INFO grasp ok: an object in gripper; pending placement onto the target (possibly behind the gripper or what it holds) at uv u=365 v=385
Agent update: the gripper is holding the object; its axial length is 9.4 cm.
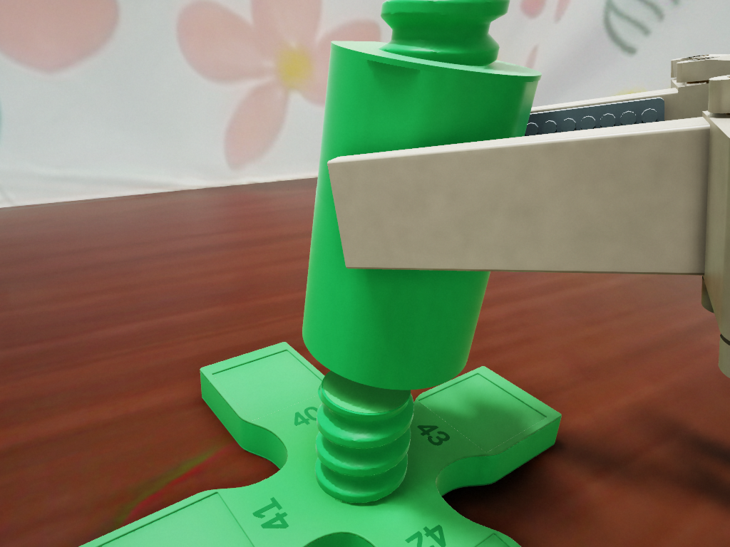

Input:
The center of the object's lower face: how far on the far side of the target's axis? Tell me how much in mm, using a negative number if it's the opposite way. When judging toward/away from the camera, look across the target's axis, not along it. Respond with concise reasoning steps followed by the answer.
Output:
Lower end at (385, 336), target at (365, 385)
Gap along the axis ≈ 7.3 mm
Pushed straight on, it lands at (383, 361)
Its miss has a component of 25.9 px away from the camera
Scale that way ≈ 2.28 px/mm
Offset = 25.9 / 2.28 = 11.4 mm
Answer: 11.4
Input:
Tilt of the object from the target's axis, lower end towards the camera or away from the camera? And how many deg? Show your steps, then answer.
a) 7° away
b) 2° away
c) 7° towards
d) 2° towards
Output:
Lower end at (385, 336)
50 mm back along its center line: (420, 140)
If it were straight, that would be at (403, 137)
The difference has a component of 1.5 px towards the camera
At about 0.85 px/mm, that's 1.5 / 0.85 = 1.8 mm
Its top leans asin(1.8 / 50) = 2° that way, so its lower end points away from the camera
Answer: b
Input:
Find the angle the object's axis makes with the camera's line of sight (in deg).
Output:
58
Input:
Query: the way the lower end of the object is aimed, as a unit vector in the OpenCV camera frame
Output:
[-0.13, 0.89, 0.44]
